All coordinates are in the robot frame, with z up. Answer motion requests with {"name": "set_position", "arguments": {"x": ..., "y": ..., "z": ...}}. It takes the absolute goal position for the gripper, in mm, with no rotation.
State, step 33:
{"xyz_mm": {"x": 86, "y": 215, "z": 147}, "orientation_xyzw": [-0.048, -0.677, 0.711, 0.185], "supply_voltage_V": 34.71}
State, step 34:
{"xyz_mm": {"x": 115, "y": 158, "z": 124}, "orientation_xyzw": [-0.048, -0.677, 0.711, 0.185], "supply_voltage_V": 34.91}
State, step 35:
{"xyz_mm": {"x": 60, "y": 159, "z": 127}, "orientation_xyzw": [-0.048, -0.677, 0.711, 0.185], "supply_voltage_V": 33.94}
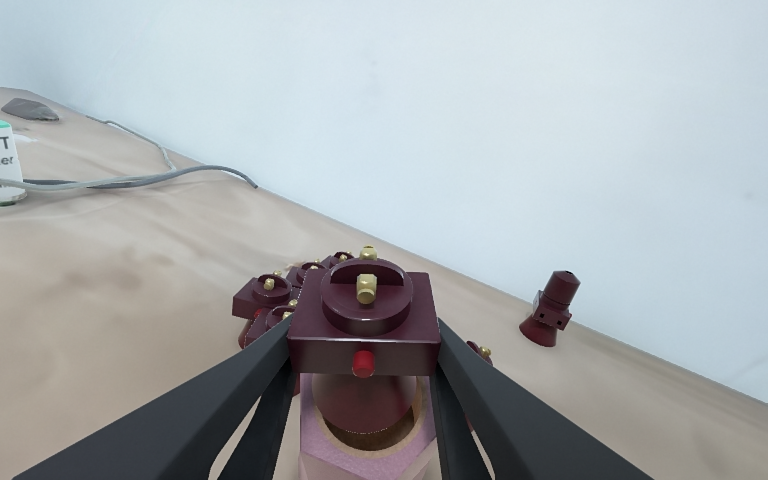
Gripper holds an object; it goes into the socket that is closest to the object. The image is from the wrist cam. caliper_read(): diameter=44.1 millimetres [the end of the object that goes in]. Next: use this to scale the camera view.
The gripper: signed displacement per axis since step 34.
{"x": -55, "y": 1, "z": 3}
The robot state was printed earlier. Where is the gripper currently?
{"x": 60, "y": 159, "z": 127}
